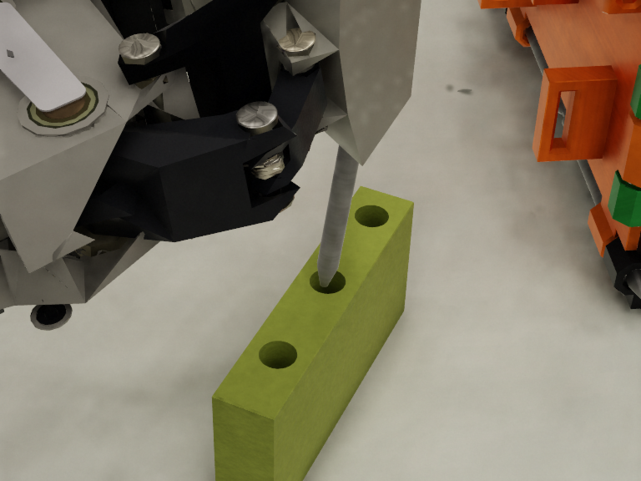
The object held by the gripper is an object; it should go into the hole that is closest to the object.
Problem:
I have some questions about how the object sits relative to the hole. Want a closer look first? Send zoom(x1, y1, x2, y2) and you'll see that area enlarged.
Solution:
zoom(220, 170, 420, 370)
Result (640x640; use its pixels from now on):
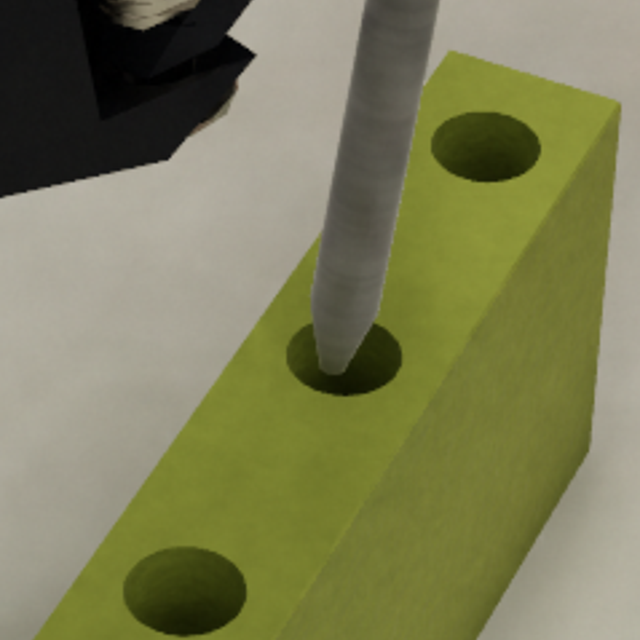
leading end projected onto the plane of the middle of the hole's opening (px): (330, 417)
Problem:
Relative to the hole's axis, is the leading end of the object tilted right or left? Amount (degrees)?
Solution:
7 degrees left
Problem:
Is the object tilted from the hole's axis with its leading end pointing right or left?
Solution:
left
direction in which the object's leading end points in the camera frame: [-0.15, 0.81, 0.57]
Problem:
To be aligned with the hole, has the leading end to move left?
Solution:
no
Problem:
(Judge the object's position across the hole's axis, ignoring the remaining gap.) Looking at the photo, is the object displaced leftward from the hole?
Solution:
Yes
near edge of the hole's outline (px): (342, 396)
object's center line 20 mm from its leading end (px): (368, 180)
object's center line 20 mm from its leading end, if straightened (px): (338, 193)
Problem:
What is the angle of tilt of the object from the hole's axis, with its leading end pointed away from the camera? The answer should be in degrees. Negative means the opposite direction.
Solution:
-6
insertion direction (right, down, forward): [-0.02, 0.75, 0.66]
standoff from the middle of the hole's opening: 5.7 mm
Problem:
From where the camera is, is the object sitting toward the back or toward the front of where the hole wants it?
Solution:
front
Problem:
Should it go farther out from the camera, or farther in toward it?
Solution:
Farther out from the camera, 7.9 mm.
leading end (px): (331, 369)
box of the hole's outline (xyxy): [286, 316, 402, 396]
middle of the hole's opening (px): (344, 355)
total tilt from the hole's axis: 9 degrees
